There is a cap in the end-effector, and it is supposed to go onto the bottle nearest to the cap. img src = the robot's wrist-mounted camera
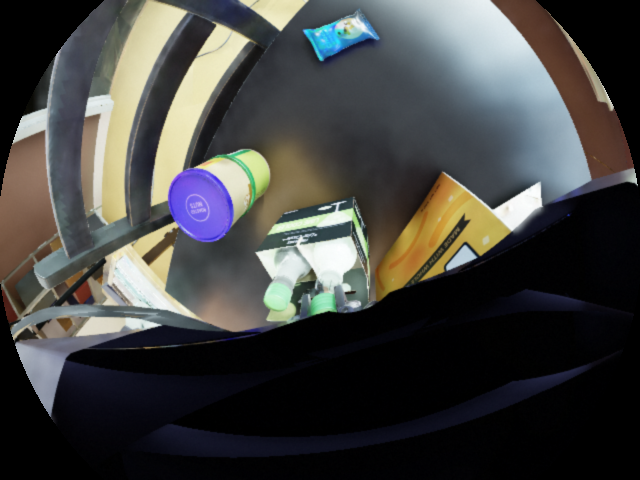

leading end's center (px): (325, 302)
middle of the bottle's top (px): (326, 297)
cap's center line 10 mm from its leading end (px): (326, 310)
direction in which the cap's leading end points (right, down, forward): [-0.05, -0.52, 0.86]
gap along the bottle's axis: 0.0030 m
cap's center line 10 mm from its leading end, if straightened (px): (323, 310)
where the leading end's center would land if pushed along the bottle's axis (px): (325, 299)
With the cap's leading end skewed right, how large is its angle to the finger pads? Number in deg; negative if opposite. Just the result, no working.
1
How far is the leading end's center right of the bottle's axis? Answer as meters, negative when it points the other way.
0.0000
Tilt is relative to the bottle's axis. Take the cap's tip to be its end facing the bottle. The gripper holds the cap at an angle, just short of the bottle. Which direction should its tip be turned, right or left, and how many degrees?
Right, 12 degrees
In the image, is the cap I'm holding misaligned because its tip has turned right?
No
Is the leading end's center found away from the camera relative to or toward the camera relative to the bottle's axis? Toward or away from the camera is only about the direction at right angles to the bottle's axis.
away
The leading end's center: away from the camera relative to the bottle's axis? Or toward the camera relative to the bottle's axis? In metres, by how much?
away, 0.0027 m
